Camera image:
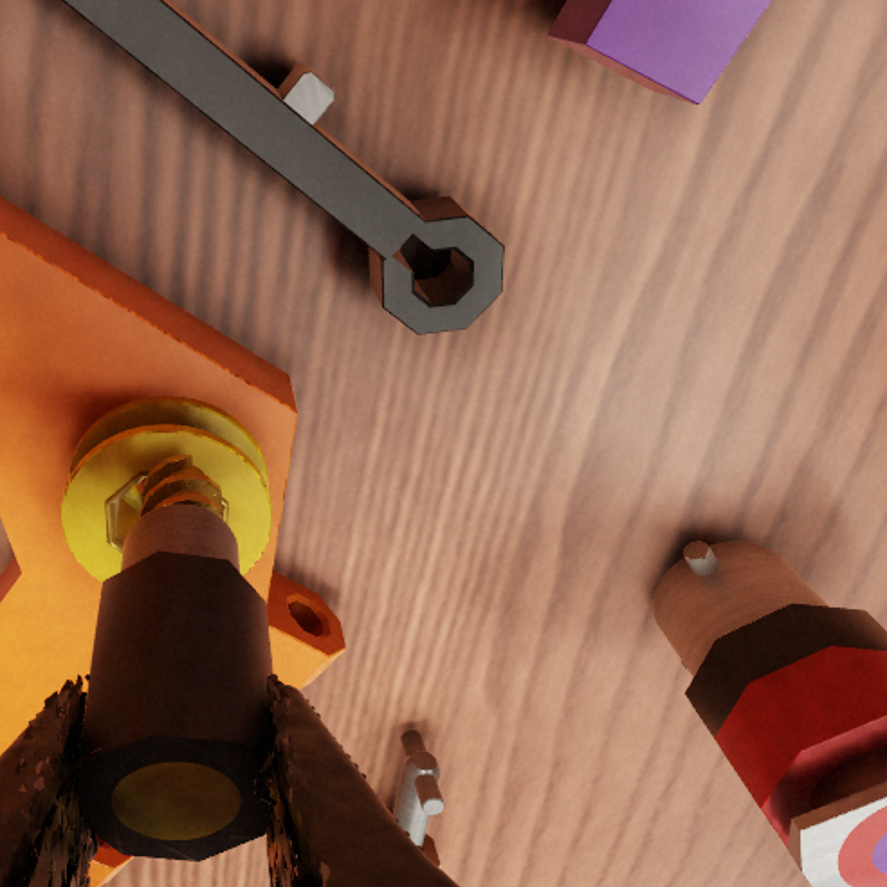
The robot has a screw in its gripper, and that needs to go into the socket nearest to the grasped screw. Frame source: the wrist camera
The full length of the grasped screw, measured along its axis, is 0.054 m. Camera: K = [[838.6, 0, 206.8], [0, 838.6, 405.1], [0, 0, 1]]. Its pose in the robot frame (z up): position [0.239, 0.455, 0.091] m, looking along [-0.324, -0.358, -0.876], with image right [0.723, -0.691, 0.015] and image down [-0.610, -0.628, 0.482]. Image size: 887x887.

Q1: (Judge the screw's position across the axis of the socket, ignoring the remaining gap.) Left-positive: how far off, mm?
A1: -2.2 mm
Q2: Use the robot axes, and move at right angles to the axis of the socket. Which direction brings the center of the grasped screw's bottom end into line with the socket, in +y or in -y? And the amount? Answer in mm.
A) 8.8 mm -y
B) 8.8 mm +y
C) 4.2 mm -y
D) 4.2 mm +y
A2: C
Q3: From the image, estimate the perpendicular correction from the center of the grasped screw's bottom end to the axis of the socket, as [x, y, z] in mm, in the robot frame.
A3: [-7.7, -4.2, 0.0]
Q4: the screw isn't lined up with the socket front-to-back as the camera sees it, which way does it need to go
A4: back, away from the camera
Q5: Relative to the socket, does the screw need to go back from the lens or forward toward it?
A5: Back from the lens, 8.4 mm.
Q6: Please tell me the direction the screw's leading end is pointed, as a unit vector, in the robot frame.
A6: [0.03, 0.03, -1.00]
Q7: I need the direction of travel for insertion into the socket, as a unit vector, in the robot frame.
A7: [0.00, 0.00, -1.00]
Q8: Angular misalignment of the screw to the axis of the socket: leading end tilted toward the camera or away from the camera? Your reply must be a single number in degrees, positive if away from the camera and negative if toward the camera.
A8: -2.6
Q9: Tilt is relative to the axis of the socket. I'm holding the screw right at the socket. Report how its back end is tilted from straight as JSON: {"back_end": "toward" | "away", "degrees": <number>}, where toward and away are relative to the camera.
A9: {"back_end": "away", "degrees": 2.6}
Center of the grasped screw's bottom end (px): (182, 482)
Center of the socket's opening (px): (166, 523)
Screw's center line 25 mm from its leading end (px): (180, 598)
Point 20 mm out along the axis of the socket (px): (162, 610)
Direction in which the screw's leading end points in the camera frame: [-0.01, -0.52, 0.85]
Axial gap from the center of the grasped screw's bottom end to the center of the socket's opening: 0.7 mm
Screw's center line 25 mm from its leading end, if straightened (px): (179, 592)
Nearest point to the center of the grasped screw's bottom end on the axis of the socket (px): (166, 526)
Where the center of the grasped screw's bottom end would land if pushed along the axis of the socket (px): (182, 480)
